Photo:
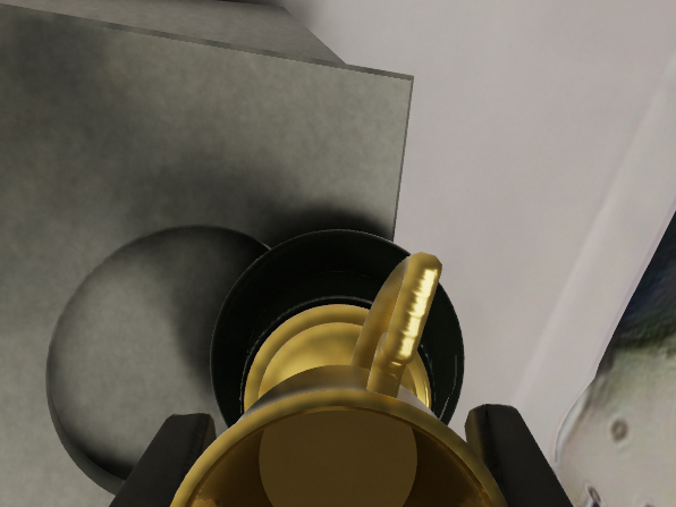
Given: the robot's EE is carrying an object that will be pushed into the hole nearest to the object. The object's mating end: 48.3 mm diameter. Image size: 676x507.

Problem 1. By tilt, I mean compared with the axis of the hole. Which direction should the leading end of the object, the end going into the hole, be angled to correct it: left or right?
left
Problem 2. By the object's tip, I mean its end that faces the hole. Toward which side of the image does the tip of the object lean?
Right
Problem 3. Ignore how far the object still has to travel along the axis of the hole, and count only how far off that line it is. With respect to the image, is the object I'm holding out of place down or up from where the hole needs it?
up
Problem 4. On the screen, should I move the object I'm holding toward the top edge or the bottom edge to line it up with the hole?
bottom
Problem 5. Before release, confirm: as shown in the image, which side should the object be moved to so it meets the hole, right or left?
Left
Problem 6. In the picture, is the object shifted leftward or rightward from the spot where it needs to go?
It's shifted rightward.
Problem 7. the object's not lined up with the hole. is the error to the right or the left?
to the right
